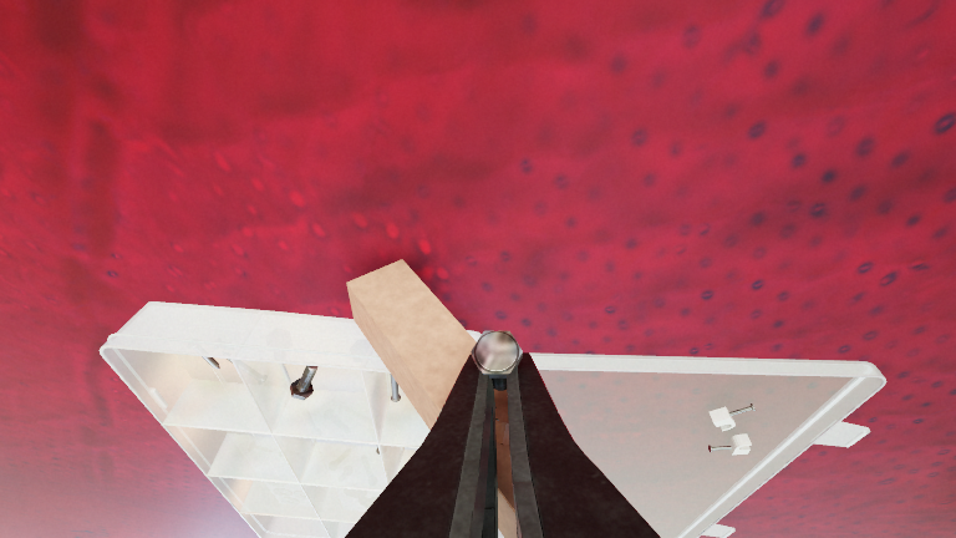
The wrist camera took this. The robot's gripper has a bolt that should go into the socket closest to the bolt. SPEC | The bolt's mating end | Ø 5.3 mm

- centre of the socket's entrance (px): [504, 433]
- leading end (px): [500, 382]
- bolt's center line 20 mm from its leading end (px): [496, 351]
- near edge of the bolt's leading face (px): [499, 392]
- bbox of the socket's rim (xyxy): [492, 422, 515, 445]
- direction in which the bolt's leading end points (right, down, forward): [0.09, 0.54, 0.84]
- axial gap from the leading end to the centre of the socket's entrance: 15 mm
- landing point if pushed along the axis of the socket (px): [495, 412]
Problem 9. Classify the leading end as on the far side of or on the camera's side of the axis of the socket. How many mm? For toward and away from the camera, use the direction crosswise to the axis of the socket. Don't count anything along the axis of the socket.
far side, 6 mm
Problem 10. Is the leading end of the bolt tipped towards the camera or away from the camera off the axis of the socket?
away
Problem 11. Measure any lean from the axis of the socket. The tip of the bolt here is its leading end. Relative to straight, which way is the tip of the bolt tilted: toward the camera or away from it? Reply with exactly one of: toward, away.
away
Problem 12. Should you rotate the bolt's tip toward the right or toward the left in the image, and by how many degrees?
Toward the left, 5.3°
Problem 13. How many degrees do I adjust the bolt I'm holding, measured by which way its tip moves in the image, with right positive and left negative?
-5.3°
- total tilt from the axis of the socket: 16.4 degrees
